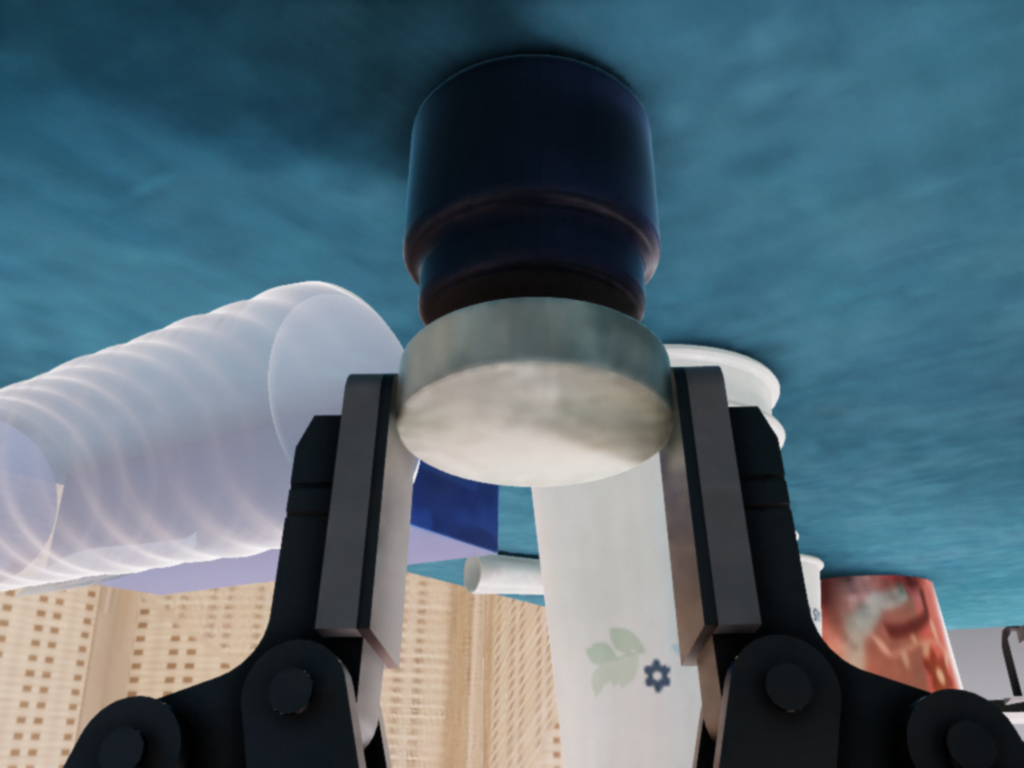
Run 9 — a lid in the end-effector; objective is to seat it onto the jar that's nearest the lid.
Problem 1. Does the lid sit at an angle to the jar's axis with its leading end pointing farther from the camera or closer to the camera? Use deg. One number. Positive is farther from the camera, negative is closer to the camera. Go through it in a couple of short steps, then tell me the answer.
Leading end at [534, 372]
10 mm back along its center line: [534, 432]
If it were straight, that would be at [534, 435]
The difference has a component of 2.7 px closer to the camera
At about 2.34 px/mm, that's 2.7 / 2.34 = 1.2 mm
Its rear end leans asin(1.2 / 10) = 7° that way, so its leading end points farther from the camera
=> 7
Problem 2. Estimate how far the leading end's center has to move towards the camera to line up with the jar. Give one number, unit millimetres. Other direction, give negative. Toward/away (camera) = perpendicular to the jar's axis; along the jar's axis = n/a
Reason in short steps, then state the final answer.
Leading end at [534, 372], jar at [531, 321]
Gap along the axis ≈ 8.3 mm
Pushed straight on, it lands at [533, 322]
Its miss has a component of 1.3 px farther from the camera
Scale that way ≈ 3.0 px/mm
Offset = 1.3 / 3.0 = 0.4 mm
=> 0.4
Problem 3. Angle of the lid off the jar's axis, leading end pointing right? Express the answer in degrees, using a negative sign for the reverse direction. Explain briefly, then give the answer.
Leading end at [534, 372]
10 mm back along its center line: [534, 432]
If it were straight, that would be at [534, 435]
The difference has a component of 0.2 px right
At about 6.94 px/mm, that's 0.2 / 6.94 = 0.0 mm
Its rear end leans asin(0.0 / 10) = 0° that way
=> 0
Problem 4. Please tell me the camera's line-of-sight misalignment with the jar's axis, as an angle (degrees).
63°
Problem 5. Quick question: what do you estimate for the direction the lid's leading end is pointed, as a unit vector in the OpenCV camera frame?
[0.00, -0.87, 0.50]
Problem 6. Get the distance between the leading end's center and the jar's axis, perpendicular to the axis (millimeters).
0.6 mm
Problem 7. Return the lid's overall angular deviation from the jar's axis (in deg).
7°
